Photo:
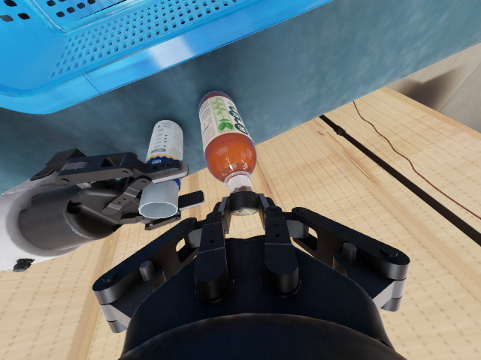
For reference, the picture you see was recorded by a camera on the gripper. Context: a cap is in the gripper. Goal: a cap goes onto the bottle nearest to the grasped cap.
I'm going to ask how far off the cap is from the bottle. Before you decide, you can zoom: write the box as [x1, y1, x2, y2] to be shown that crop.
[200, 140, 300, 240]
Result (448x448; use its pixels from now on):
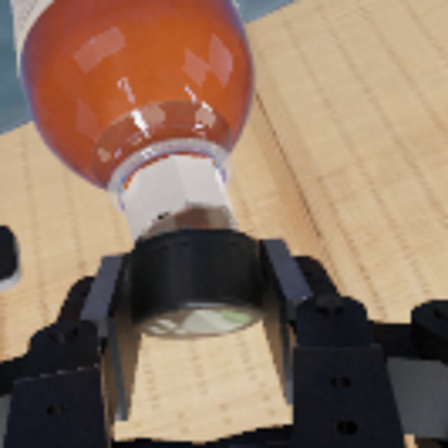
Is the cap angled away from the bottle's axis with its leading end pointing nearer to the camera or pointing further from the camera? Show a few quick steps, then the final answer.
If it were straight, the cap would be seen about 60° from end-on
It's seen about 69° from end-on
Its tail end leans 69 - 60 = 9° further from the camera, so its leading end points nearer to the camera
So: nearer
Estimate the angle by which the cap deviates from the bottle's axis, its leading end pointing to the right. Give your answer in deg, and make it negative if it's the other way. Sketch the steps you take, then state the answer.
Leading end at (192, 252)
10 mm back along its center line: (196, 293)
If it were straight, that would be at (203, 289)
The difference has a component of 7.9 px to the left
At about 4.44 px/mm, that's 7.9 / 4.44 = 1.8 mm
Its tail end leans asin(1.8 / 10) = 10° that way, so its leading end points to the right
So: 10
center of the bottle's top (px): (187, 234)
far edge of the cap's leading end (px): (200, 273)
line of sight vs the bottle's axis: 58°
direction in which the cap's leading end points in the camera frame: [-0.09, -0.88, 0.46]
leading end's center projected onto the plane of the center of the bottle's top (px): (188, 238)
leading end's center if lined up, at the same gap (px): (191, 248)
